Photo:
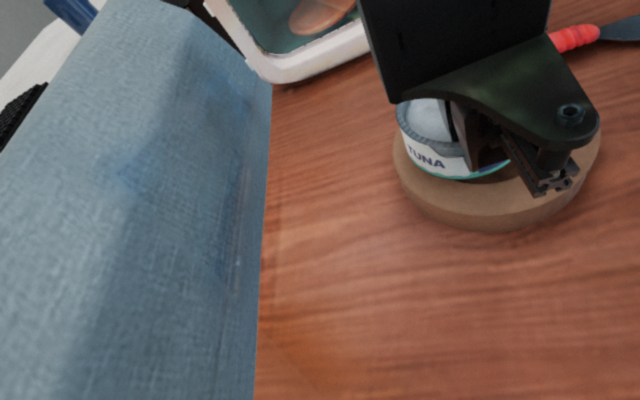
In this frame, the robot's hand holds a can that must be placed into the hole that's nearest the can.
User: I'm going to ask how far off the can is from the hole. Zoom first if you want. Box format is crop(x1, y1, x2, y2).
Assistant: crop(300, 10, 640, 350)
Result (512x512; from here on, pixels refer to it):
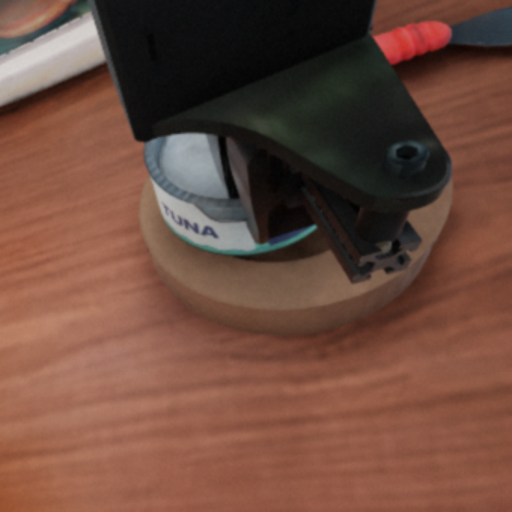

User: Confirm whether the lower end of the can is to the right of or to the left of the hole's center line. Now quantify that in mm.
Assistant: 10.7 mm left

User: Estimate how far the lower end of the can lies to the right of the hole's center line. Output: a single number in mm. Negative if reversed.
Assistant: -10.7

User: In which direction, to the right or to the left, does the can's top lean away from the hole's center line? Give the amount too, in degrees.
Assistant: 0 deg

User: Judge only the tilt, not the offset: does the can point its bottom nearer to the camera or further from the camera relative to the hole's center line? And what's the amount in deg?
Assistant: 0 deg

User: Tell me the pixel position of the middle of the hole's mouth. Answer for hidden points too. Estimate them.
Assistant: [273, 187]

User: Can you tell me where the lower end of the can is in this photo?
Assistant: [243, 188]

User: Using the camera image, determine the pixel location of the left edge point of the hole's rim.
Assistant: [182, 198]

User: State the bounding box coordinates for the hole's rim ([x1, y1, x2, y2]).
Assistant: [182, 122, 382, 262]

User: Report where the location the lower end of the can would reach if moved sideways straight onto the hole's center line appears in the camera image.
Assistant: [273, 184]

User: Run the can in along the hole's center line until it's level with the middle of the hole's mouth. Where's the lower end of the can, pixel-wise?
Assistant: [243, 191]
